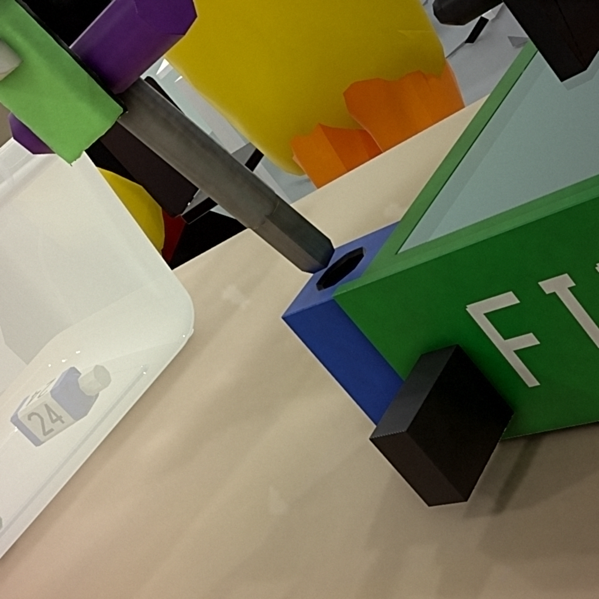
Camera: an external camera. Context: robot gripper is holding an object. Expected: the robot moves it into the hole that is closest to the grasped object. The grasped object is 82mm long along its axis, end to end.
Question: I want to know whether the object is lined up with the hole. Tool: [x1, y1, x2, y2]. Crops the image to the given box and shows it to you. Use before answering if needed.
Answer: [250, 150, 400, 300]
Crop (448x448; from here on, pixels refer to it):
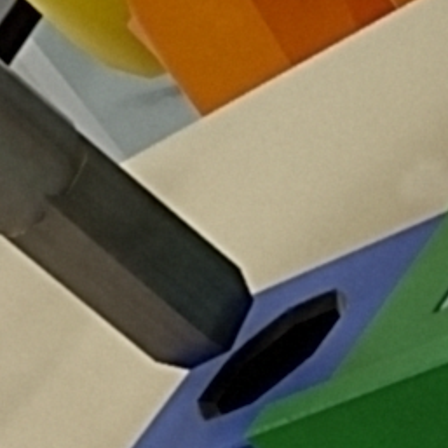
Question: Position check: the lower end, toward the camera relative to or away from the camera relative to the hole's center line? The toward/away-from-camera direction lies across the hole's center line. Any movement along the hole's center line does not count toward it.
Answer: Away
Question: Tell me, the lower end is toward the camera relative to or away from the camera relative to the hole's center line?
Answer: Away
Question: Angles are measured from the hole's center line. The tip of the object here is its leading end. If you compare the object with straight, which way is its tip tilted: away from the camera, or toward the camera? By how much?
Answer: Away from the camera, 4.2 degrees
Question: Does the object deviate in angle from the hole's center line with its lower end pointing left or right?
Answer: Right
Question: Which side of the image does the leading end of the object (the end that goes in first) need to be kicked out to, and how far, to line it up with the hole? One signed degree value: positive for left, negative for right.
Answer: 9.3°
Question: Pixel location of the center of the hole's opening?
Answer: (271, 354)
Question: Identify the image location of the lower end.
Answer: (223, 336)
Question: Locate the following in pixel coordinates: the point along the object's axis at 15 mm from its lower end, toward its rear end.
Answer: (94, 228)
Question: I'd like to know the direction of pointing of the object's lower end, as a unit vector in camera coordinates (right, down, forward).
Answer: [0.73, 0.59, 0.34]
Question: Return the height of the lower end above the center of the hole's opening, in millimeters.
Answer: 2.5
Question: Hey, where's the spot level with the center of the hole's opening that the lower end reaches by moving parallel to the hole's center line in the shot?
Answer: (241, 357)
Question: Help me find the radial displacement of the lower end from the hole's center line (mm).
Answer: 5.6
